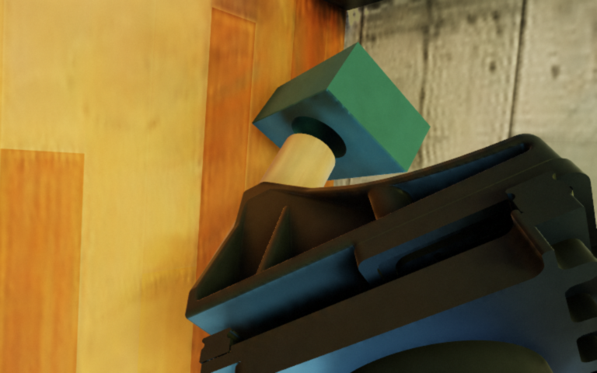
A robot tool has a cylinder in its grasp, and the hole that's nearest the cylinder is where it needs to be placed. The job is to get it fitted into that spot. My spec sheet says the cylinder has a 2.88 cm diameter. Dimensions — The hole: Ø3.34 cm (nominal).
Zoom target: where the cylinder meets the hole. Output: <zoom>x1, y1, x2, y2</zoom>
<zoom>240, 80, 370, 210</zoom>
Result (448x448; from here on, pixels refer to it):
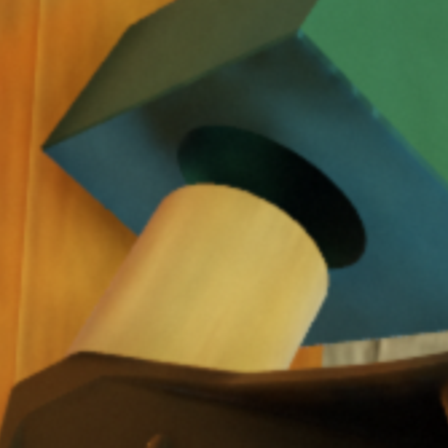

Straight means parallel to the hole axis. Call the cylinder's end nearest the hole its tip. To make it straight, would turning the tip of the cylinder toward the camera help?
Yes

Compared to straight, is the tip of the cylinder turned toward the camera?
No

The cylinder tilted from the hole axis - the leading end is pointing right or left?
left

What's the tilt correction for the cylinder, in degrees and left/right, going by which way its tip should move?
2° right

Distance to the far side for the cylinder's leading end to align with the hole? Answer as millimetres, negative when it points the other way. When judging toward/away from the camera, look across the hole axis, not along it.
0
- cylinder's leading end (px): [242, 250]
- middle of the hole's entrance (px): [269, 200]
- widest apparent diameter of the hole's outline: 215 px
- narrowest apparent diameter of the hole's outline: 101 px
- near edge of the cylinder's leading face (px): [273, 201]
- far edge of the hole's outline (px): [244, 240]
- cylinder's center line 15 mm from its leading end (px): [200, 323]
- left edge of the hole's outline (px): [179, 142]
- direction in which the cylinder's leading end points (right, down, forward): [0.42, -0.76, 0.50]
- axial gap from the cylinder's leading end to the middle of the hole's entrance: 10 mm
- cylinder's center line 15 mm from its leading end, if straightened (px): [193, 327]
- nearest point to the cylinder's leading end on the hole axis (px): [238, 249]
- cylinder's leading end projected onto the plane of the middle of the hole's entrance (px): [273, 202]
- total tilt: 10°
